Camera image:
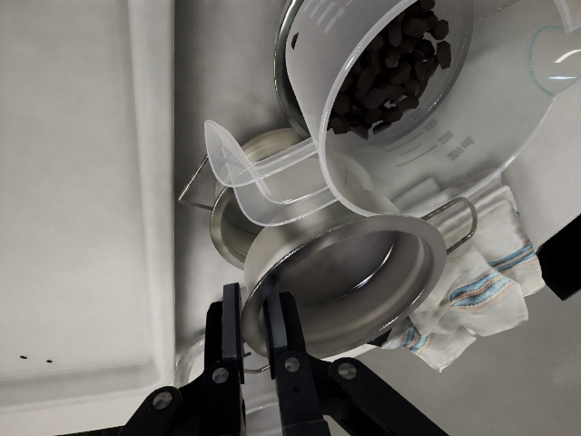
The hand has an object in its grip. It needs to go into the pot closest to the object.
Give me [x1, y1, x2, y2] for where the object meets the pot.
[140, 90, 410, 360]
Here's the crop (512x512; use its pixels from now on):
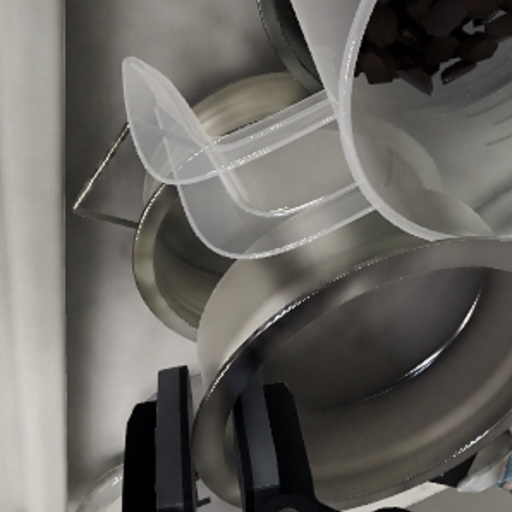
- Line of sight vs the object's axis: 52°
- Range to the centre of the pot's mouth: 19.7 cm
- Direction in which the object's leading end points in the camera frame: [-0.31, -0.63, 0.72]
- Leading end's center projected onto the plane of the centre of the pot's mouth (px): (318, 238)
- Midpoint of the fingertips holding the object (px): (211, 388)
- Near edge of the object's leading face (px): (309, 203)
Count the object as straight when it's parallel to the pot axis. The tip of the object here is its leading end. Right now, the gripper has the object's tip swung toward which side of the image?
Left
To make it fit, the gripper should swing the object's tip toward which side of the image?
Right
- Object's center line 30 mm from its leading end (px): (396, 401)
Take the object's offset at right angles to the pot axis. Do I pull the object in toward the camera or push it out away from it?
Push it out away from the camera, 2 mm.
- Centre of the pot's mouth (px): (295, 252)
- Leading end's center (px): (348, 312)
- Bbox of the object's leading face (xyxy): [196, 183, 488, 411]
